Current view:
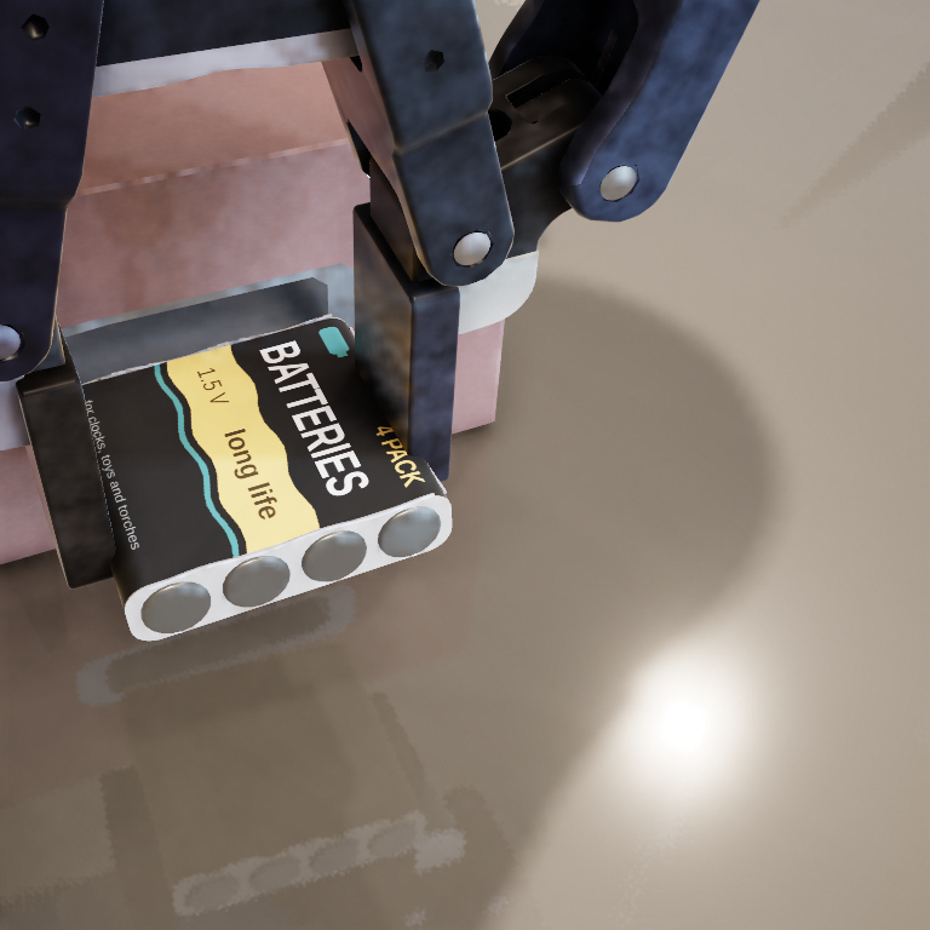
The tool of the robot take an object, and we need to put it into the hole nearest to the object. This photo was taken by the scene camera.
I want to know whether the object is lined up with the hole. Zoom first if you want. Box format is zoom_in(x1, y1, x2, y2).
zoom_in(0, 80, 510, 590)
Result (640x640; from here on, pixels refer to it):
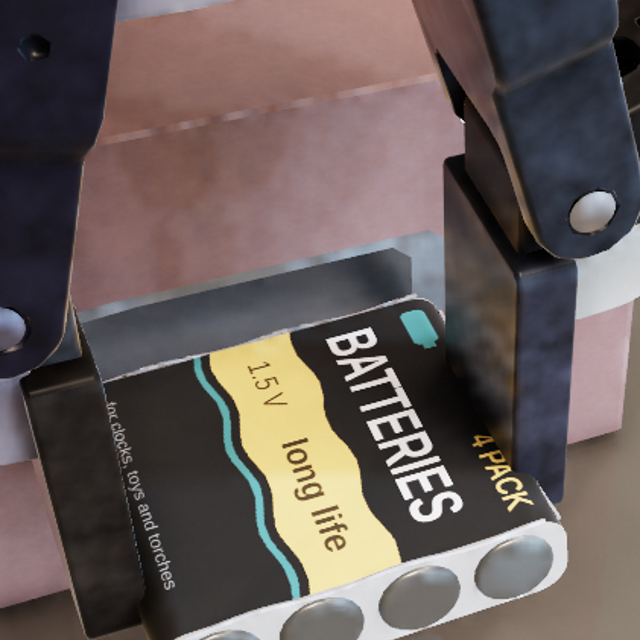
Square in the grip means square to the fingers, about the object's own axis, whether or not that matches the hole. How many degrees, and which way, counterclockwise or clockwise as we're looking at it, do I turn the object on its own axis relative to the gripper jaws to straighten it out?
2.2 degrees clockwise
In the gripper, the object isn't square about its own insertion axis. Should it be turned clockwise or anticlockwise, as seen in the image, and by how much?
clockwise, 2.2°
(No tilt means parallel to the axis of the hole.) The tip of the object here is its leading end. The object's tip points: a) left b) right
b
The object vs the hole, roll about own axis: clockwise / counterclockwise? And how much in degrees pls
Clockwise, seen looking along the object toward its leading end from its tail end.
Counterclockwise, 4.2°
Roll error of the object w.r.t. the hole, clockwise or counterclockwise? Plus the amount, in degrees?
Counterclockwise, 4.2°
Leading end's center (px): (262, 367)
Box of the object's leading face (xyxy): [75, 292, 436, 446]
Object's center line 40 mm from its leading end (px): (364, 596)
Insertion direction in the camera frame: [-0.44, -0.64, 0.63]
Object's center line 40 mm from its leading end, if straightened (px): (382, 590)
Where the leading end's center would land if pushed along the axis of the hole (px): (238, 323)
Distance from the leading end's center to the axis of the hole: 0.5 mm
